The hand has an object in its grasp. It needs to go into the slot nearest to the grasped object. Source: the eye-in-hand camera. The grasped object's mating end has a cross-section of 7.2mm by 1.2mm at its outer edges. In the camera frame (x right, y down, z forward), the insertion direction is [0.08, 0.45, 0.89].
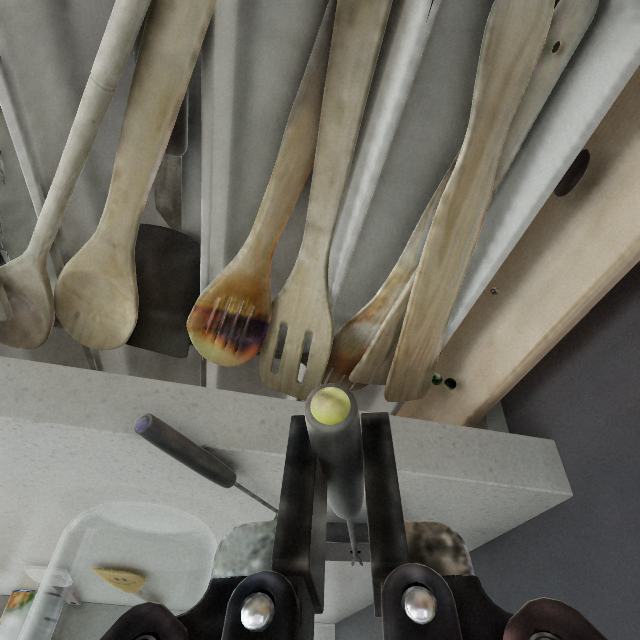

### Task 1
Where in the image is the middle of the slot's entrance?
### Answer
(355, 552)

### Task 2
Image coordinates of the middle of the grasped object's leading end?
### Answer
(357, 565)

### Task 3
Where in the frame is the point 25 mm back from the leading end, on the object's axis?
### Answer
(356, 559)

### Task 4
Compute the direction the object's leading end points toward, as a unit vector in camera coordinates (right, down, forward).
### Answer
[0.09, 0.60, 0.80]

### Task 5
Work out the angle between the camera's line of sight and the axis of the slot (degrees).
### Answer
1.6

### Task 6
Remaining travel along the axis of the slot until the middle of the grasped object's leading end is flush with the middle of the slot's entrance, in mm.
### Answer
Hard to tell when looking along the axis: probably 5 to 39 mm. A side view would settle it.

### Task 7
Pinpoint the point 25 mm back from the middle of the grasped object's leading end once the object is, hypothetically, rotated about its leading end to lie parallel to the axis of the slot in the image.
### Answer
(357, 567)

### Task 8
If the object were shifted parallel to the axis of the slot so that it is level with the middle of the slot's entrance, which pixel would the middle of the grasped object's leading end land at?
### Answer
(357, 563)

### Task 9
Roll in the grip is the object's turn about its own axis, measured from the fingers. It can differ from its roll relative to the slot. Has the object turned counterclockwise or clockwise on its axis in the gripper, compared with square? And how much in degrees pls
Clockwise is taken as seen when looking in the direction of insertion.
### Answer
0.4 deg clockwise

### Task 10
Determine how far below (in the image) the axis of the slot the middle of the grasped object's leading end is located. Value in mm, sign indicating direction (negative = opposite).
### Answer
6.6

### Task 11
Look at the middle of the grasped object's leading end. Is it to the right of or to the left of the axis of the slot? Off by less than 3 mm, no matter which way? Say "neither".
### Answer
neither

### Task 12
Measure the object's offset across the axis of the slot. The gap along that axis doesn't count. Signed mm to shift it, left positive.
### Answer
1.2 mm

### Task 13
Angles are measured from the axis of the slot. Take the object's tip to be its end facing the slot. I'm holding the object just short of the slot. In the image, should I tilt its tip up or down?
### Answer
Up

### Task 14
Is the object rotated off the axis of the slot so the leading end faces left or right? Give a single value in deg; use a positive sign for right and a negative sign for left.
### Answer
0.9

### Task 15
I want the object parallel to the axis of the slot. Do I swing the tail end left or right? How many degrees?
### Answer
0.9 deg right
